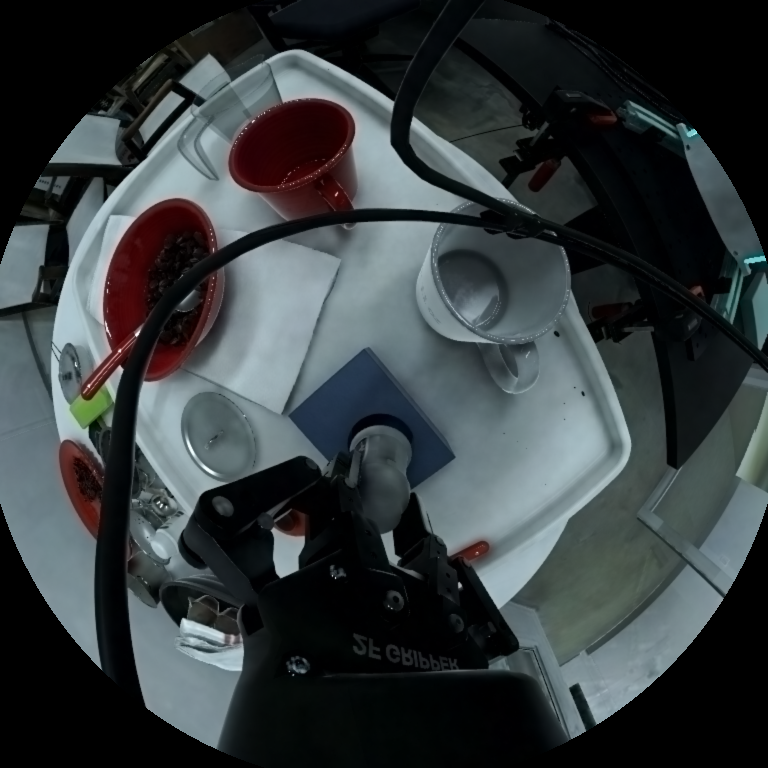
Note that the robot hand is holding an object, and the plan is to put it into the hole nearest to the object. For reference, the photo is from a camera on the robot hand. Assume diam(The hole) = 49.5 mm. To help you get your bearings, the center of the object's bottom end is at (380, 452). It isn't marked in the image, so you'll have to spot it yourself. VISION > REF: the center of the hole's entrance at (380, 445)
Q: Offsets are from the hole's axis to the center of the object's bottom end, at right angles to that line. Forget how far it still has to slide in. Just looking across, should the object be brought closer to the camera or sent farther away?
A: closer
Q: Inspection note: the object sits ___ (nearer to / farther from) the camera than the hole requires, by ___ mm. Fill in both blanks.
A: Farther from, 4 mm
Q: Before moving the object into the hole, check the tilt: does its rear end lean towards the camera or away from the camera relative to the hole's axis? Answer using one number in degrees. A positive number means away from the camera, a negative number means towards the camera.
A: 6
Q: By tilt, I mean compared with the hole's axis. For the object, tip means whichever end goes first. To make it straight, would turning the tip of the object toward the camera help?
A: No
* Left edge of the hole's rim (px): (347, 441)
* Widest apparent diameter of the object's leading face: 61 px
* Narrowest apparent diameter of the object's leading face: 53 px
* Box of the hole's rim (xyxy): [347, 413, 414, 475]
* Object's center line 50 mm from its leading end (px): (375, 495)
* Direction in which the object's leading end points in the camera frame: [0.04, -0.27, 0.96]
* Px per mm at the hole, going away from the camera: 1.3
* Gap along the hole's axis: 0.004 m
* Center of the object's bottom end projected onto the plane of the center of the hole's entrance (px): (380, 450)
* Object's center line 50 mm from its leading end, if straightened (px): (376, 487)
